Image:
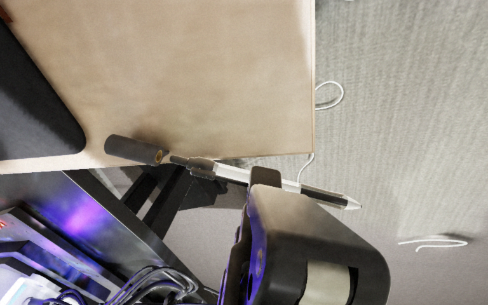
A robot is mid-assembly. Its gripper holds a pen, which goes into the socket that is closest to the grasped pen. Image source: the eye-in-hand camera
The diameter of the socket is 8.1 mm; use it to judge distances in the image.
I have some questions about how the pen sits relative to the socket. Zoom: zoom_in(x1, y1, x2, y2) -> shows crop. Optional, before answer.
zoom_in(110, 100, 210, 200)
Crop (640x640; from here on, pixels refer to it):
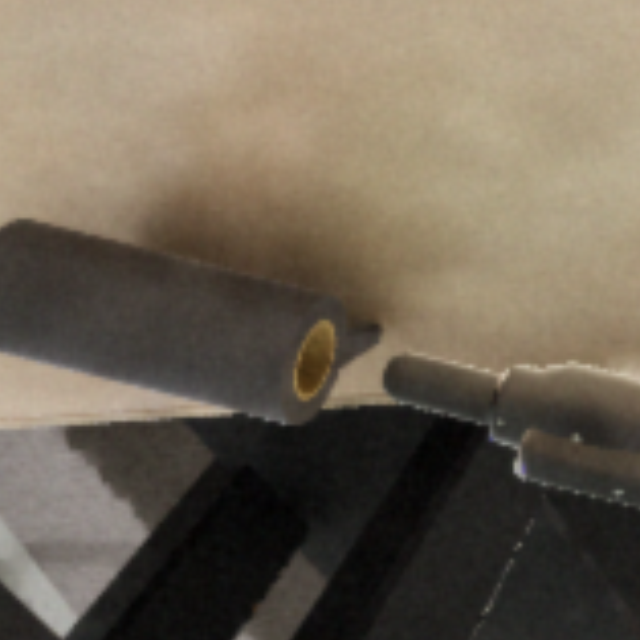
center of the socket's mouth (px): (315, 360)
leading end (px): (389, 373)
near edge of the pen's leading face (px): (380, 370)
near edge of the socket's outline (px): (300, 356)
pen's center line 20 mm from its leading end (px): (558, 415)
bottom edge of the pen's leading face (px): (381, 398)
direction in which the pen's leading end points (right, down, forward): [-0.97, -0.24, 0.01]
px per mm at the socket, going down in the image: 8.9
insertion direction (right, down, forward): [-0.97, -0.24, 0.01]
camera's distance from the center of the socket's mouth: 15.8 cm
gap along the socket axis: 8 mm
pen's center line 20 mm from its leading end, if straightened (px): (557, 415)
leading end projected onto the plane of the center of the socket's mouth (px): (326, 357)

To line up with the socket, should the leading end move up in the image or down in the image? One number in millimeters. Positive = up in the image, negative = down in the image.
-1

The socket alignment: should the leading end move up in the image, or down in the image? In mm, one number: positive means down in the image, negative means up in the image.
1

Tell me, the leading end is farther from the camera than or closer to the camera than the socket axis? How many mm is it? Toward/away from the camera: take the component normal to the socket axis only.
farther, 3 mm

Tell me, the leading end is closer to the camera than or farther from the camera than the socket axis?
farther
